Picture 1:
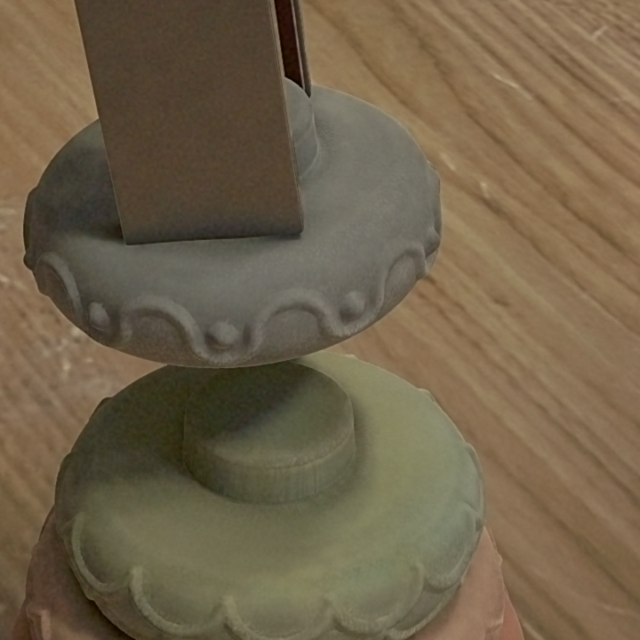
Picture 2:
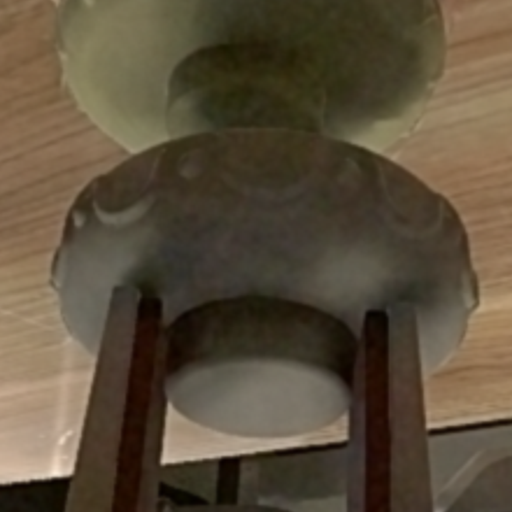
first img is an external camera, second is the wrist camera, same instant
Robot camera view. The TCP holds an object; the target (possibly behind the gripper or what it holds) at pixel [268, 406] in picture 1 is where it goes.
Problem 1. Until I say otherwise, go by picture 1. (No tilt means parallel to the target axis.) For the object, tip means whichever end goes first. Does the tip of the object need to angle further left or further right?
Further left
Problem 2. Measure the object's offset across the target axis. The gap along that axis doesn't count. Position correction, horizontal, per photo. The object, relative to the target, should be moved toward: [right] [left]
Right
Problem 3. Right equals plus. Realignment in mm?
4.4 mm
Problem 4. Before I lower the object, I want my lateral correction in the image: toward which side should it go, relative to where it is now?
The right.
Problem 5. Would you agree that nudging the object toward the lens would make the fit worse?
No
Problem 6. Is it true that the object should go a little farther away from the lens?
No
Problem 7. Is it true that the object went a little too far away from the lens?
Yes
